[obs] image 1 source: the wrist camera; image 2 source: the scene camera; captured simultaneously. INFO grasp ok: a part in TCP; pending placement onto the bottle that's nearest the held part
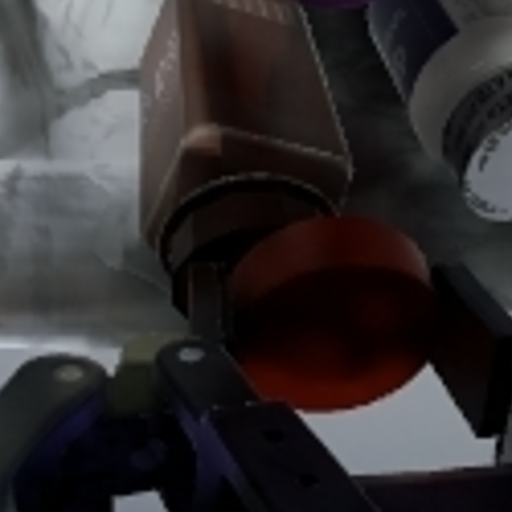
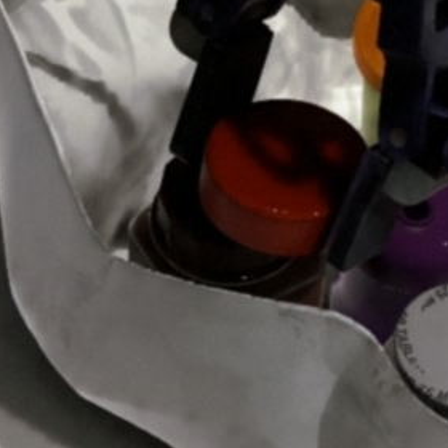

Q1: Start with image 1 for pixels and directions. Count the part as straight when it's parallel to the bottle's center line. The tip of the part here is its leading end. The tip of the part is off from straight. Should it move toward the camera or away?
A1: toward
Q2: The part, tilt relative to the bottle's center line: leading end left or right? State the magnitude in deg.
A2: Right, 1°
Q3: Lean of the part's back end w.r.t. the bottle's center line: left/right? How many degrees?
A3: Left, 1°
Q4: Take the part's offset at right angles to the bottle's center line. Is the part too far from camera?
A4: No
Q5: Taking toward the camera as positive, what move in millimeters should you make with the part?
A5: -1 mm
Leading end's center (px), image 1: [327, 297]
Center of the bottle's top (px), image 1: [256, 287]
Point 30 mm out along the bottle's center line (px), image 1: [272, 404]
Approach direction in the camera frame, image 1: [-0.06, -0.66, 0.75]
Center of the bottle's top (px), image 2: [230, 190]
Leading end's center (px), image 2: [283, 193]
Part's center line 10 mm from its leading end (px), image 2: [287, 166]
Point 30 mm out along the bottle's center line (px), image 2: [234, 120]
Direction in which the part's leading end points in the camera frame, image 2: [-0.14, 0.74, 0.66]
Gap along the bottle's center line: 7 mm
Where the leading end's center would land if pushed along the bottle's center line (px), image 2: [281, 209]
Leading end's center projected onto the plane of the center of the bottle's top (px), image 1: [322, 272]
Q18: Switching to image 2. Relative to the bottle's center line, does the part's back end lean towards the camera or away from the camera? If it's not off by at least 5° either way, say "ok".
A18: Away
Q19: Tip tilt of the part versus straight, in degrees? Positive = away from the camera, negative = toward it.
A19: -9°
